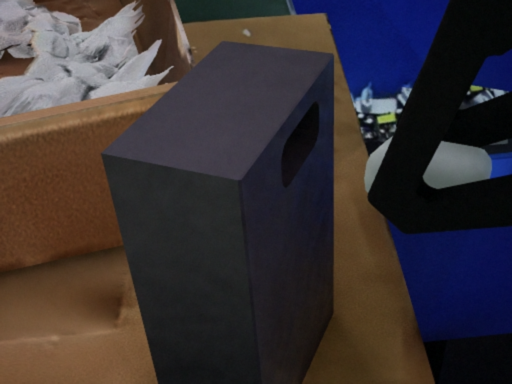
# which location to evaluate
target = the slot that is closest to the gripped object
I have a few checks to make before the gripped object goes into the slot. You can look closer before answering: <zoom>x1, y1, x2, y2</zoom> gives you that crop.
<zoom>190, 0, 500, 310</zoom>
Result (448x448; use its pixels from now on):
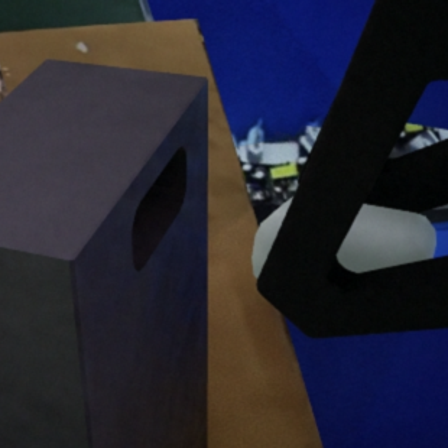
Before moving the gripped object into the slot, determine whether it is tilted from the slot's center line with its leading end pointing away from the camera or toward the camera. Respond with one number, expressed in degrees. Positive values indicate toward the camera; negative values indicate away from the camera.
1
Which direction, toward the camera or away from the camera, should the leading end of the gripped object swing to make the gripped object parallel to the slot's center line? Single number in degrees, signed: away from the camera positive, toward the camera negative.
1
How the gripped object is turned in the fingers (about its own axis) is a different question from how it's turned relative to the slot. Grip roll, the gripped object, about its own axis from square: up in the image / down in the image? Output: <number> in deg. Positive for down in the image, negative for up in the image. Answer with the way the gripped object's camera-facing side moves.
-21
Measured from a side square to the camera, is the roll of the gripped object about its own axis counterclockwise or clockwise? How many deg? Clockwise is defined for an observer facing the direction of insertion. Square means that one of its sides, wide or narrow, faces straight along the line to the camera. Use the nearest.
counterclockwise, 15 degrees
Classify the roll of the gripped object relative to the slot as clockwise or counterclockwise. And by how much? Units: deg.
clockwise, 20 degrees
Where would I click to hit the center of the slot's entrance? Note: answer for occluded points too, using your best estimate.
(161, 207)
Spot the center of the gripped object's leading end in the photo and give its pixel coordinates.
(266, 234)
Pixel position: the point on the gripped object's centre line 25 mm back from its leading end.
(401, 260)
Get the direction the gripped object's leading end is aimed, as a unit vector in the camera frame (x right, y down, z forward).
[-0.92, -0.20, 0.34]
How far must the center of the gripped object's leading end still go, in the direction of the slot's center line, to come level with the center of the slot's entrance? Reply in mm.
21 mm
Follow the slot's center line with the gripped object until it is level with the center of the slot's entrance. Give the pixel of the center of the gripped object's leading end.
(159, 216)
